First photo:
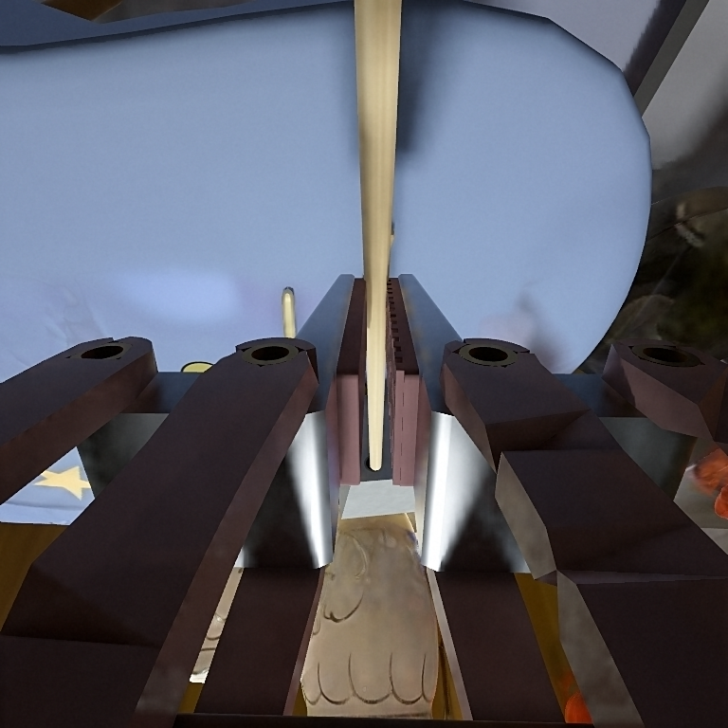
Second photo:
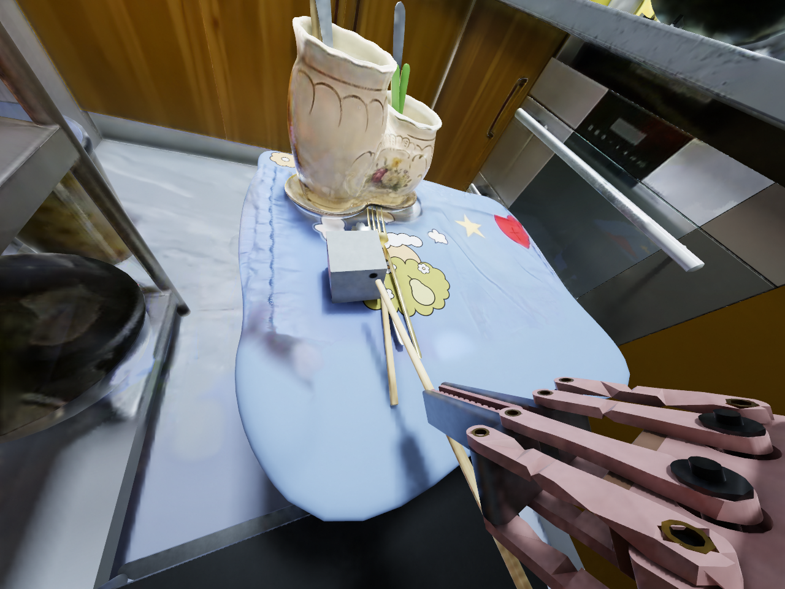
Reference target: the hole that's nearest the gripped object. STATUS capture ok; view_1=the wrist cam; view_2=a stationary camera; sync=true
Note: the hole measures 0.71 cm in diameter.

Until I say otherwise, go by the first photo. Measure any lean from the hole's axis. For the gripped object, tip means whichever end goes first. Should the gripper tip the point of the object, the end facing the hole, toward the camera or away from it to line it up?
Toward the camera
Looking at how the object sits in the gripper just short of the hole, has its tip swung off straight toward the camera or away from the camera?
Its tip has swung 6° away from the camera.
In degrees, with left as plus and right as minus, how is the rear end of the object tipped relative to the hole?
+8°
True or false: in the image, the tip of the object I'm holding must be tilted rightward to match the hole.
False
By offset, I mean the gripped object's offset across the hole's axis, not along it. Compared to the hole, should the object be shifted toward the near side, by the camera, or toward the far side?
Toward the far side, 6 mm.
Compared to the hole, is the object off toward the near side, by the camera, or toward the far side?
Toward the near side, 6 mm.
